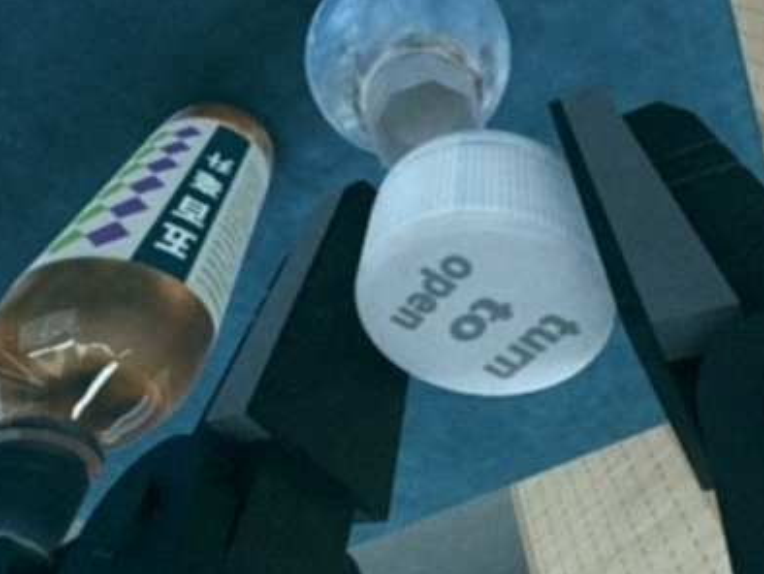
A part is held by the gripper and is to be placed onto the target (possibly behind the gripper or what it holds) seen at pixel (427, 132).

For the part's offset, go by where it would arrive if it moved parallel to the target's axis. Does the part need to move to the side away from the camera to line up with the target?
Yes
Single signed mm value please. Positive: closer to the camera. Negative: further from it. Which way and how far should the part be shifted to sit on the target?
-0.8
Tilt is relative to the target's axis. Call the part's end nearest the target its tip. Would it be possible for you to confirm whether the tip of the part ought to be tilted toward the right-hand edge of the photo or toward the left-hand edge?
It ought to be tilted toward the left-hand edge.
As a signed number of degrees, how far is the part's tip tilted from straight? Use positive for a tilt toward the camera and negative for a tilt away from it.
-4°
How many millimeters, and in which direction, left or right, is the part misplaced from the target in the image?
4.2 mm, right
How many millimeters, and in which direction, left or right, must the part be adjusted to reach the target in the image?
4.2 mm, left
